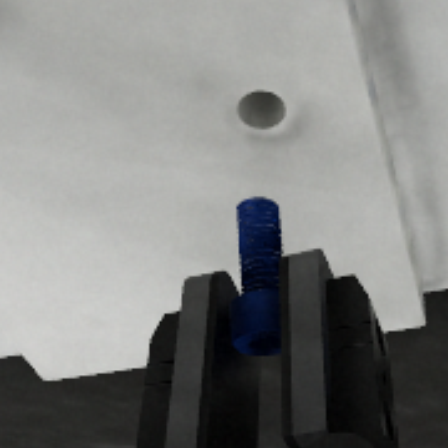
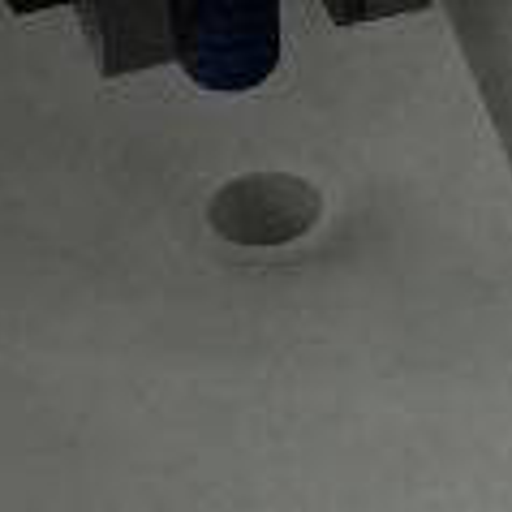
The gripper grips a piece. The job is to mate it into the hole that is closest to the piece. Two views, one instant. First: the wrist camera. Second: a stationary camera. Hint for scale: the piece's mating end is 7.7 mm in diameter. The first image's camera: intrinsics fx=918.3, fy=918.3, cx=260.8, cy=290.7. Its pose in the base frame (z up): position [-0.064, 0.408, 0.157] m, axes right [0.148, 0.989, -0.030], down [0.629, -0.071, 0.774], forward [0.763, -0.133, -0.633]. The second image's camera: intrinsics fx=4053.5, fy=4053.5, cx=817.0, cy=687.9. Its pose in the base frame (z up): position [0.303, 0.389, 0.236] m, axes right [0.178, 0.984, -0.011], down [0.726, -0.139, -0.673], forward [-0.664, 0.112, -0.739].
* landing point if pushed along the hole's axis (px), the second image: [259, 251]
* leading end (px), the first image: [257, 206]
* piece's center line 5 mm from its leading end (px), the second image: [227, 13]
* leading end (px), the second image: [230, 52]
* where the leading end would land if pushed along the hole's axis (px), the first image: [261, 132]
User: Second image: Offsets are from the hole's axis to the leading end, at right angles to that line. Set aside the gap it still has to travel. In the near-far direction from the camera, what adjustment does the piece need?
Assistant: Move it farther from the camera.
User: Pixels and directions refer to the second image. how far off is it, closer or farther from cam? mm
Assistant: closer, 5.3 mm
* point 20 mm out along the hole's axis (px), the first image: [258, 184]
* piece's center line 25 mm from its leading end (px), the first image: [266, 336]
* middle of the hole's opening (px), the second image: [264, 206]
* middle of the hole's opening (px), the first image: [261, 110]
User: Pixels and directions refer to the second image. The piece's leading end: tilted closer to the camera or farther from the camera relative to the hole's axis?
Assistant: farther
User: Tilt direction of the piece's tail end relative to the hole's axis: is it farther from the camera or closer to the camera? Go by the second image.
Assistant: closer
